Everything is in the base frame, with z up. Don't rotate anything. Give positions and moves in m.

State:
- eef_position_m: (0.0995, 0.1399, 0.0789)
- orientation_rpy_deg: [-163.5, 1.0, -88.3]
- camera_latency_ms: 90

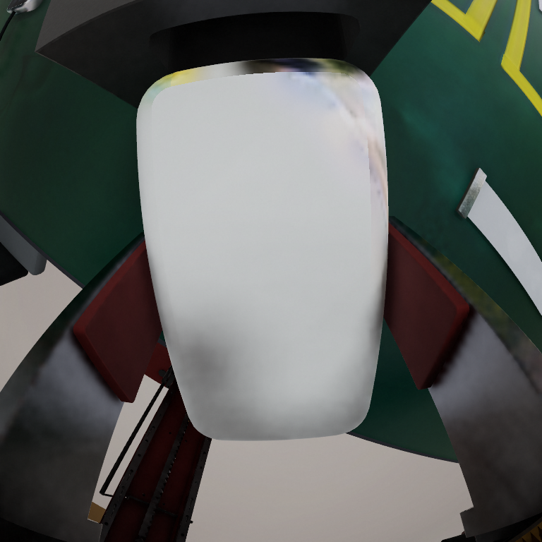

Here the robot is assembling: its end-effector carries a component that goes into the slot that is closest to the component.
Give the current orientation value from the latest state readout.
[-163.5, 1.0, -88.3]
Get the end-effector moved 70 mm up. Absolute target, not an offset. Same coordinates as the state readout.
(0.0995, 0.1399, 0.1489)
